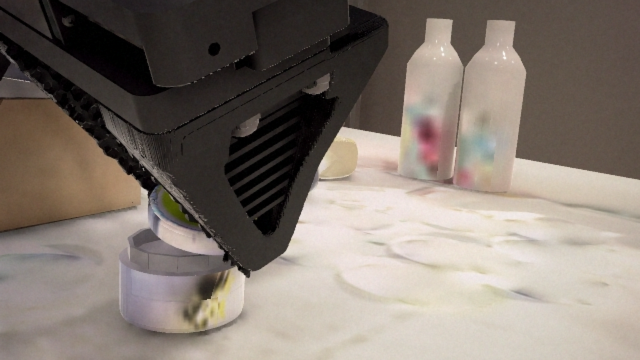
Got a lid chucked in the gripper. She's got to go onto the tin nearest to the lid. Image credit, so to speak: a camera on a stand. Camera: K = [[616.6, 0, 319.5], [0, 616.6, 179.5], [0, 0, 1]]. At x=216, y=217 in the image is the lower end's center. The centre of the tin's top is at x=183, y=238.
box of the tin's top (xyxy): [128, 223, 237, 256]
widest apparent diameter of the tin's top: 110 px
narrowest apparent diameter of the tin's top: 33 px
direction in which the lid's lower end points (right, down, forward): [-0.12, 0.86, 0.49]
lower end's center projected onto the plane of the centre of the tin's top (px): x=216, y=244
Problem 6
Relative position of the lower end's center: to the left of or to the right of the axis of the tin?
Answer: right
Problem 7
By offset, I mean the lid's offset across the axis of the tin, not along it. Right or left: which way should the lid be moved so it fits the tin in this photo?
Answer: left
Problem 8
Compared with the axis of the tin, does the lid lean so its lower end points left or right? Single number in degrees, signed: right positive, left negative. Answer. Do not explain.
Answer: -1
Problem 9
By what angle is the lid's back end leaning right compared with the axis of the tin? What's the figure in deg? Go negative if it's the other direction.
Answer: +1
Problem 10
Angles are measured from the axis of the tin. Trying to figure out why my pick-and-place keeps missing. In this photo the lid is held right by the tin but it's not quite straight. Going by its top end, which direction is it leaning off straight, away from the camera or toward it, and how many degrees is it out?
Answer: Toward the camera, 18°
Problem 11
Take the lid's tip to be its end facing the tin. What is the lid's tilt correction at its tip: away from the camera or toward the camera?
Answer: The tip needs 18° toward the camera.
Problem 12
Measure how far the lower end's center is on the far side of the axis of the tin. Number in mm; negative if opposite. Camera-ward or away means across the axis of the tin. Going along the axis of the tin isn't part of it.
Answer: -6
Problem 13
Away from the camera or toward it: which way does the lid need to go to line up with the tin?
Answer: away
